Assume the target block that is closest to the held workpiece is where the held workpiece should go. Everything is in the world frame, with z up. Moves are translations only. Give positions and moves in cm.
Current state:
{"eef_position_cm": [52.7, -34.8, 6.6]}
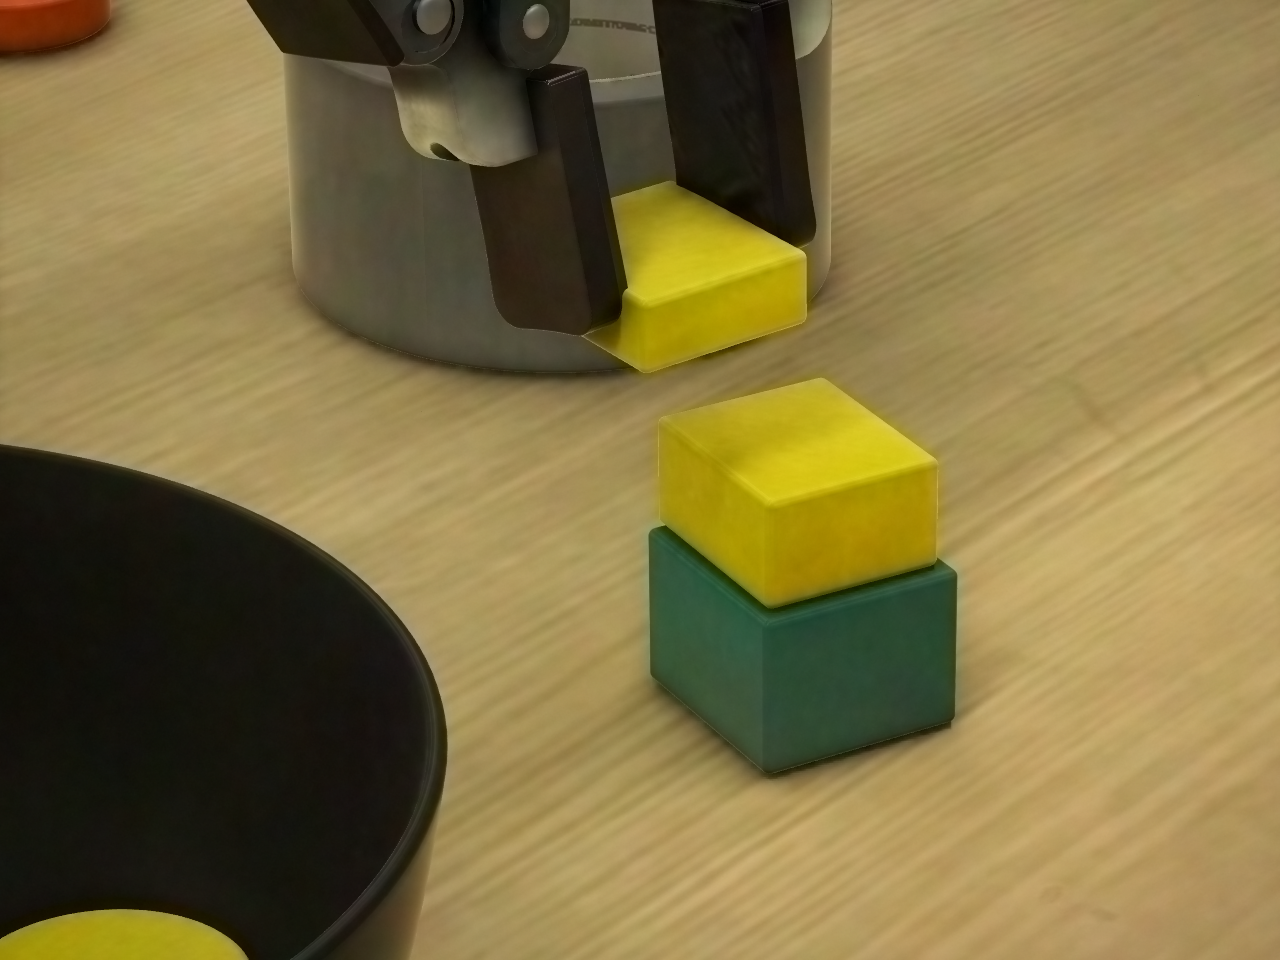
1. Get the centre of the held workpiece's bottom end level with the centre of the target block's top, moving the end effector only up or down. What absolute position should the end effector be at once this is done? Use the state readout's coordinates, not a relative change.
[52.7, -34.8, 4.5]
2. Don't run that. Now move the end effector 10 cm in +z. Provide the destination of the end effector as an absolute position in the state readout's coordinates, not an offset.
[52.7, -34.8, 16.6]
